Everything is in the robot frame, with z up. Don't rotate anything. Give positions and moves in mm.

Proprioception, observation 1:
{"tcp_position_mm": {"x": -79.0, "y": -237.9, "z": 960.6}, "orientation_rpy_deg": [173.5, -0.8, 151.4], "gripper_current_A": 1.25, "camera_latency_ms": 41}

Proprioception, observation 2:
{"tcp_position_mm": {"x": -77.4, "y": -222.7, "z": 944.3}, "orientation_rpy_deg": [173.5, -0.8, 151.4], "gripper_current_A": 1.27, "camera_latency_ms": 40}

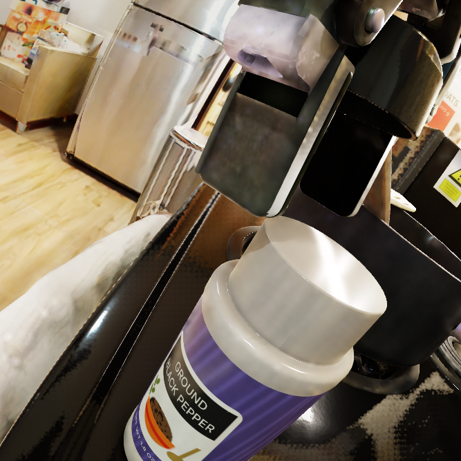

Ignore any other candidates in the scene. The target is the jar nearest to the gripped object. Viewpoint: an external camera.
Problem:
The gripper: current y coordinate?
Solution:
-222.7 mm

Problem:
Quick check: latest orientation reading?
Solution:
[173.5, -0.8, 151.4]

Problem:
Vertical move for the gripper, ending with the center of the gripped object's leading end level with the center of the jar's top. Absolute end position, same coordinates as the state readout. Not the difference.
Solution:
{"x": -77.4, "y": -222.7, "z": 908.9}

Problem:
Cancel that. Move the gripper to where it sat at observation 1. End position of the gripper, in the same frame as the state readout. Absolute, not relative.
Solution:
{"x": -79.0, "y": -237.9, "z": 960.6}
